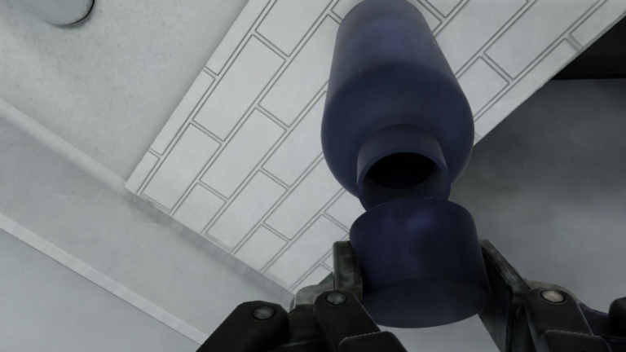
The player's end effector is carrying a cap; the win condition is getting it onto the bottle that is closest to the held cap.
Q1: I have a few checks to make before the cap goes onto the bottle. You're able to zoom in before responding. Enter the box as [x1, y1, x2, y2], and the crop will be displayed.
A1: [300, 90, 560, 350]
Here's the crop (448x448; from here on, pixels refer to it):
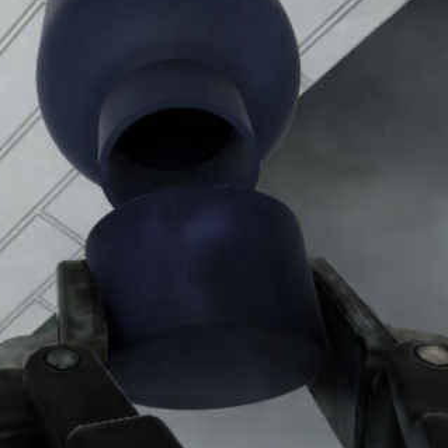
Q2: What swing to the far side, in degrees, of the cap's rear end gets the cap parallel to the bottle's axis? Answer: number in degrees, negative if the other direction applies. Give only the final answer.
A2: -24
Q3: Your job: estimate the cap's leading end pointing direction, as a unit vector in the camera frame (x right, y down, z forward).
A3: [-0.01, -0.80, 0.59]
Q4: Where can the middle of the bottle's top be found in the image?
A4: (178, 170)
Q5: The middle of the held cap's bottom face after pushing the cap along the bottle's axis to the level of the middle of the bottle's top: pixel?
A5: (179, 169)
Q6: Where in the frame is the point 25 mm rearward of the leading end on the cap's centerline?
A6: (207, 360)
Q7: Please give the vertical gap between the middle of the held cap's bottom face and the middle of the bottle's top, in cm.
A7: 2.73 cm
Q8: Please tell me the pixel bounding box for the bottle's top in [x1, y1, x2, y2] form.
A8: [99, 100, 259, 233]
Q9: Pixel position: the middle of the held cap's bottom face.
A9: (190, 240)
